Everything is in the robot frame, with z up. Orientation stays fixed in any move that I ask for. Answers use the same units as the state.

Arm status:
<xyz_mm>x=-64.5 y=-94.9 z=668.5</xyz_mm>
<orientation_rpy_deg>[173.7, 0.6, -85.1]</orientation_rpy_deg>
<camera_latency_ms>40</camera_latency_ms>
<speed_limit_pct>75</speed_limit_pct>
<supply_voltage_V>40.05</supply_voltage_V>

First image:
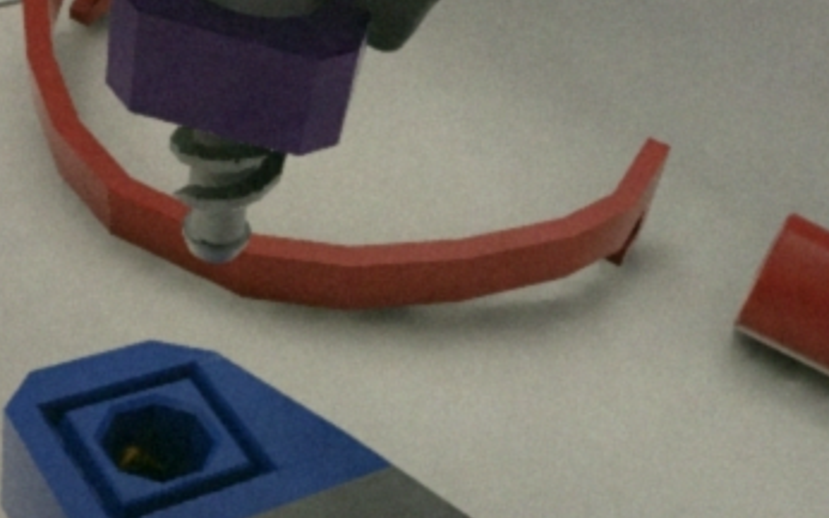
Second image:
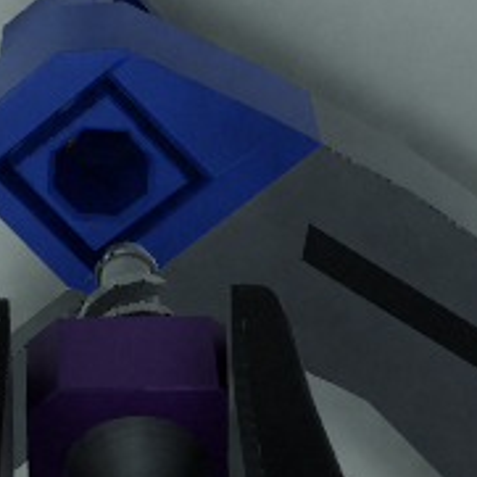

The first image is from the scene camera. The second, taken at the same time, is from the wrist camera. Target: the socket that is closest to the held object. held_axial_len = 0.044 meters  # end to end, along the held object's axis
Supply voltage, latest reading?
40.05 V
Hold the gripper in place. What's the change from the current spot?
x=0.0 y=0.0 z=0.0
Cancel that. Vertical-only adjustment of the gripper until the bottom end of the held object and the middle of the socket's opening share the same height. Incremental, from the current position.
x=0.0 y=0.0 z=-26.1
